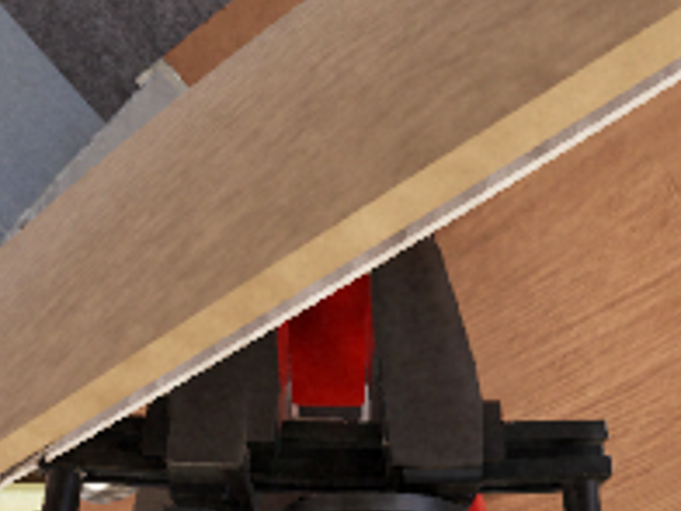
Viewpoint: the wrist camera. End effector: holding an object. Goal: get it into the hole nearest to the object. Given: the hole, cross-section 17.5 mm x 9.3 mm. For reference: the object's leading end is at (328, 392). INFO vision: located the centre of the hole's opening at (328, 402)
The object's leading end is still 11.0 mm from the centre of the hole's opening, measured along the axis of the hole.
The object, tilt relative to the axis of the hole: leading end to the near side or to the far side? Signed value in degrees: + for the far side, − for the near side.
-2.8
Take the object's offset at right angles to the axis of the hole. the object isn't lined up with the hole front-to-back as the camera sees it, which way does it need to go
back, away from the camera
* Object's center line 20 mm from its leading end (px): (327, 337)
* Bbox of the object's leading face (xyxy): [291, 377, 364, 407]
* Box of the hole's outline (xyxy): [291, 384, 364, 420]
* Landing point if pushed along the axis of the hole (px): (328, 416)
